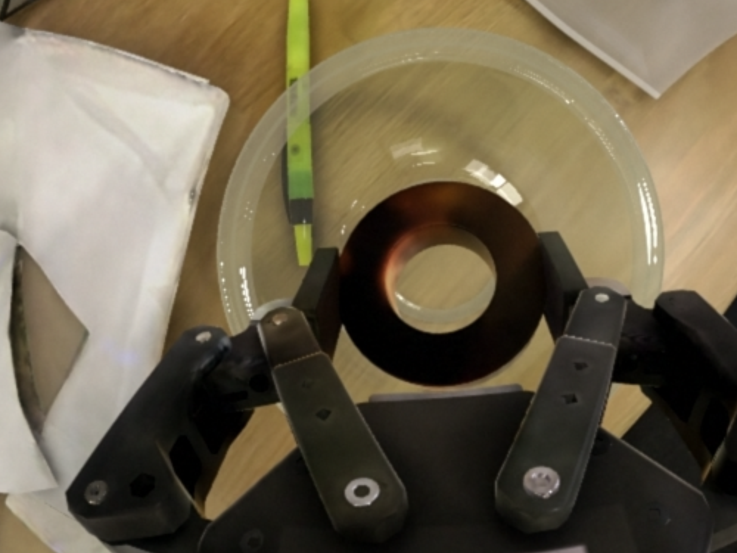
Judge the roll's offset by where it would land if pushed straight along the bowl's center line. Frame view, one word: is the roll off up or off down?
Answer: down
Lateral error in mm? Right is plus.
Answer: -1.9 mm
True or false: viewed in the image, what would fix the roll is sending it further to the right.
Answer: True
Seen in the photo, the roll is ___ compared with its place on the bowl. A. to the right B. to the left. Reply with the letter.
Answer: B
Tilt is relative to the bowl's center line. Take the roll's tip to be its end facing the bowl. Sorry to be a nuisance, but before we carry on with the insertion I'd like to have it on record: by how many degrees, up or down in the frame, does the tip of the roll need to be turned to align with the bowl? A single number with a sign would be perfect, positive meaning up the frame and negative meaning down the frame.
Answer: +21°
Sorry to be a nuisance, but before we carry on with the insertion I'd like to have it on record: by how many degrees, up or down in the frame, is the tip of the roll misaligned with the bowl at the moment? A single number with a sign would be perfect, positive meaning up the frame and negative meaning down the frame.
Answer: -21°
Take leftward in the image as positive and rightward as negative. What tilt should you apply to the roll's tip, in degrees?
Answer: 8°
